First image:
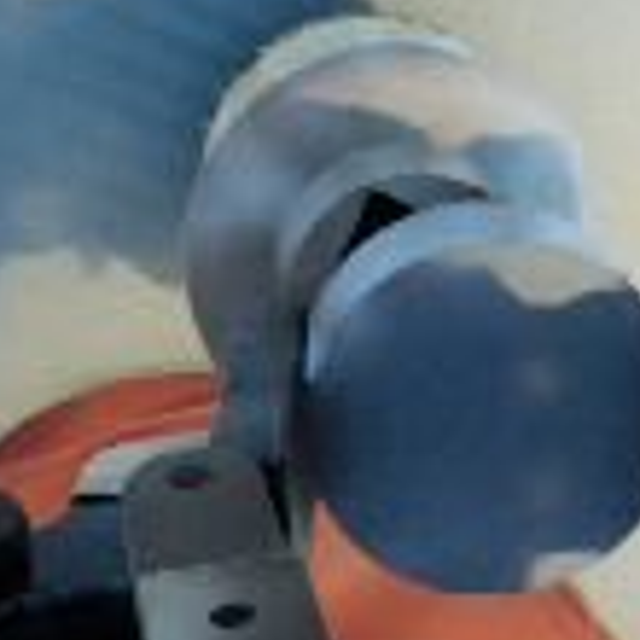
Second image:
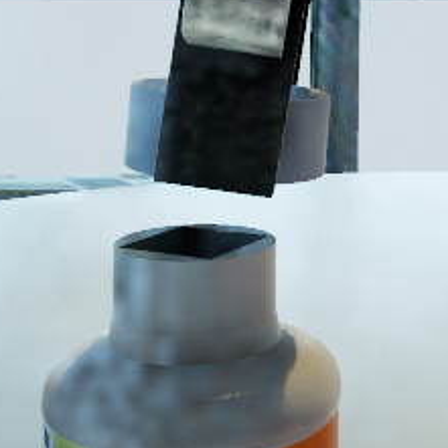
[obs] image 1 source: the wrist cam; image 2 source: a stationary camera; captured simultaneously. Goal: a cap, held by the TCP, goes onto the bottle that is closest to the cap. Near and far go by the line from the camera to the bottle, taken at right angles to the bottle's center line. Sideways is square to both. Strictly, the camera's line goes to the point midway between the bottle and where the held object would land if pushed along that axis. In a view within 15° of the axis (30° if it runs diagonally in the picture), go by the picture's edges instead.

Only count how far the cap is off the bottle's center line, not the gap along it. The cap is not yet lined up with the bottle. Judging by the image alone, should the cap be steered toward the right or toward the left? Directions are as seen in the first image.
Toward the left

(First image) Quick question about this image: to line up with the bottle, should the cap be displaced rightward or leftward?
It should be displaced leftward.

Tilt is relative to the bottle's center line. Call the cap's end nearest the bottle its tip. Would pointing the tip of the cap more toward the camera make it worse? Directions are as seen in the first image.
Yes

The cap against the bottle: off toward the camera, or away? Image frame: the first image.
away

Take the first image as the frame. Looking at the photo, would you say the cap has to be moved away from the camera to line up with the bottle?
No

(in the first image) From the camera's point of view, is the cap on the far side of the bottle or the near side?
The far side
